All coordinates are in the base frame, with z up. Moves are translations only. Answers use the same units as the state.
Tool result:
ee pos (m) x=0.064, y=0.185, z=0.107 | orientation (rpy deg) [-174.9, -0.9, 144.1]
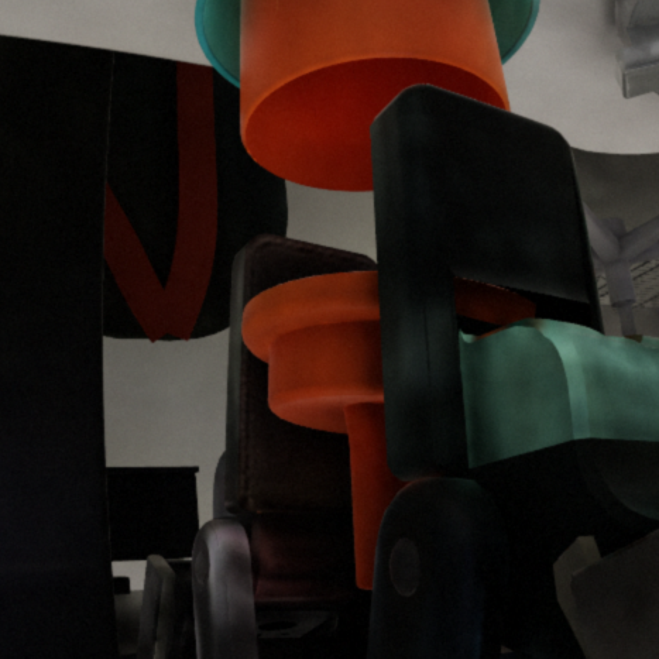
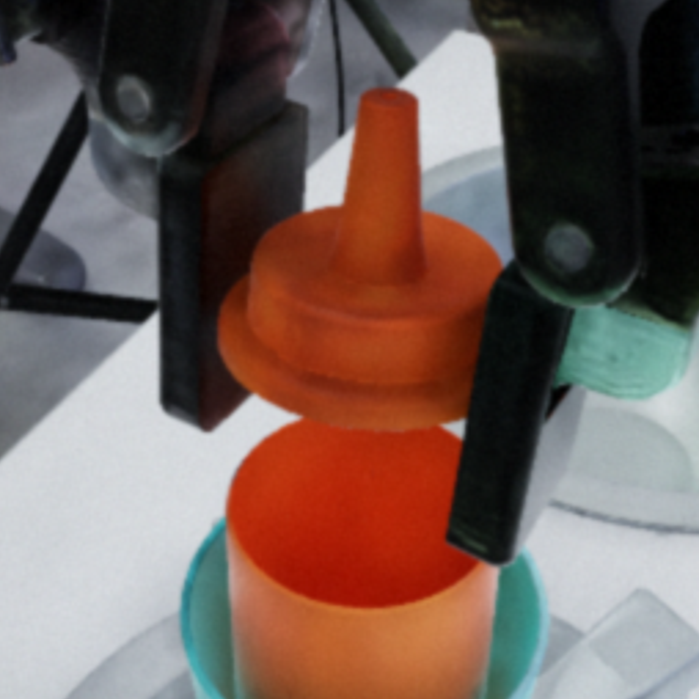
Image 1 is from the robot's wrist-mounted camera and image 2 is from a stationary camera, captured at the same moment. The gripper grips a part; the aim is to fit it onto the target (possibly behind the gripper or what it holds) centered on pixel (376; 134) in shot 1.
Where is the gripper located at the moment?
x=0.064, y=0.185, z=0.107
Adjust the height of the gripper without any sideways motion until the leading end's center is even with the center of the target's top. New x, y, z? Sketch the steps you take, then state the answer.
Now at x=0.064, y=0.185, z=0.107
Move by x=0.000, y=0.000, z=-0.026
x: 0.064 + 0.000 = 0.064
y: 0.185 + 0.000 = 0.185
z: 0.107 - 0.026 = 0.081
So: x=0.064, y=0.185, z=0.081
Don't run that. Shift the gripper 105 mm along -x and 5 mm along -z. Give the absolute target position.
x=-0.041, y=0.185, z=0.102
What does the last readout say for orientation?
[-174.9, -0.9, 144.1]
